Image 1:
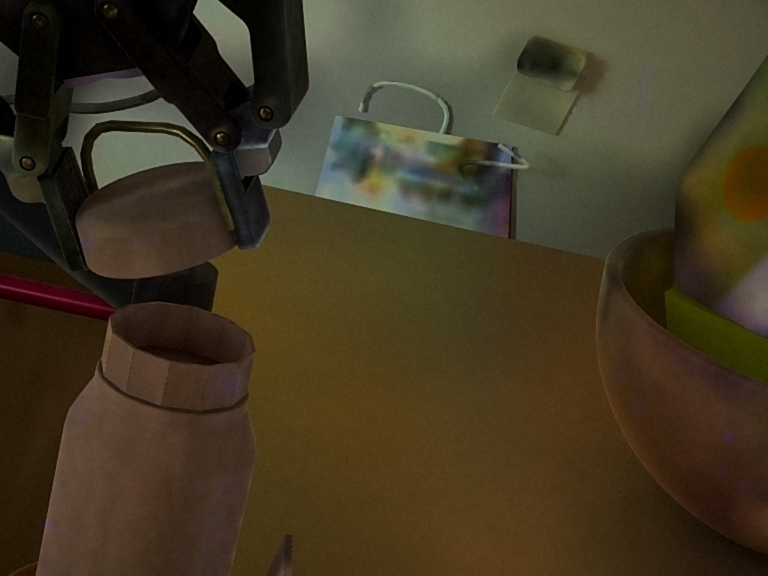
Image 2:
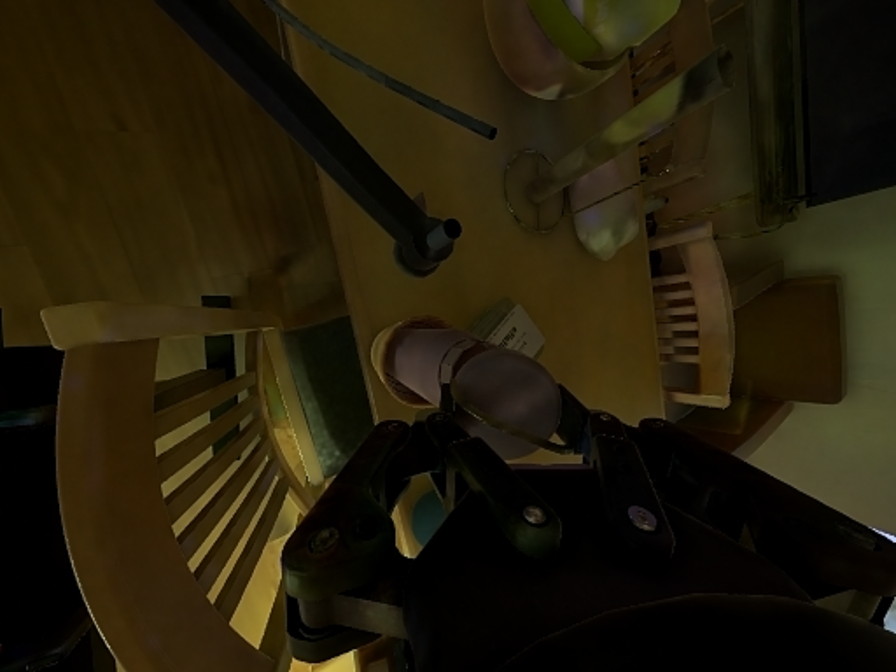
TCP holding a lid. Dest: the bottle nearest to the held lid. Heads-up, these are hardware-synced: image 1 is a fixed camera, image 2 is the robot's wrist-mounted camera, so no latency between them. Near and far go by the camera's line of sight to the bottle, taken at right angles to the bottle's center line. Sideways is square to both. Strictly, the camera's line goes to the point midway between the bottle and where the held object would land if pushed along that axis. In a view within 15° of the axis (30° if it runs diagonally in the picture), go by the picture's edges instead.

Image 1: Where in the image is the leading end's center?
[169, 243]
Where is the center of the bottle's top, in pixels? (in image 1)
[182, 333]
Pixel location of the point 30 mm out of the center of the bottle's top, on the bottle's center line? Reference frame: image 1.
[198, 256]
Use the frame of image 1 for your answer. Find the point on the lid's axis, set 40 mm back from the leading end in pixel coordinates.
[141, 137]
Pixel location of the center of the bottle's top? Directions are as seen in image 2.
[482, 377]
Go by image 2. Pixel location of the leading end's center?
[500, 397]
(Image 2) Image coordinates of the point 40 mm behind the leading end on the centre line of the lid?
[519, 430]
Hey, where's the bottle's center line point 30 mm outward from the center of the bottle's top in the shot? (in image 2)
[508, 385]
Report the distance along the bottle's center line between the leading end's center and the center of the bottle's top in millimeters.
34.2 mm
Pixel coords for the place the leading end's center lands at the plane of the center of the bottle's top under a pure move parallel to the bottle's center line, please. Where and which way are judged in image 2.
[471, 386]
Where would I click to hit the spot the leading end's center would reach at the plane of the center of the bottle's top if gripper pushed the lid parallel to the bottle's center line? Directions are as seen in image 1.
[152, 331]
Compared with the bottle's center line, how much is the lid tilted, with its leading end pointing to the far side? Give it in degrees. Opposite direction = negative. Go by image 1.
1
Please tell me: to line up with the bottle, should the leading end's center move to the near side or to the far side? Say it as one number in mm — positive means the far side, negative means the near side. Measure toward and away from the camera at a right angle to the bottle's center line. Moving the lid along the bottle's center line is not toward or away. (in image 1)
3.3
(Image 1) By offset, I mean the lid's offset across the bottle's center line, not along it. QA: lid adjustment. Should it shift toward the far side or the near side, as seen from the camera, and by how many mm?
Far side, 3.3 mm
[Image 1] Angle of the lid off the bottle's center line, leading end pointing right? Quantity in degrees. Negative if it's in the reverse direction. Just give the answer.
25
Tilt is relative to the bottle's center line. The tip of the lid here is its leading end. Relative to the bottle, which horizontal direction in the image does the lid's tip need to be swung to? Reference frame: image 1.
Left
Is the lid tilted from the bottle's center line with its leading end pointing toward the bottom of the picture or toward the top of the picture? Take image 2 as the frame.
up
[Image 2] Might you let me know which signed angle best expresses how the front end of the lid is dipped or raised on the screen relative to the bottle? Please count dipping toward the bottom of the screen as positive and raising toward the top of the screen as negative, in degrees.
-14°
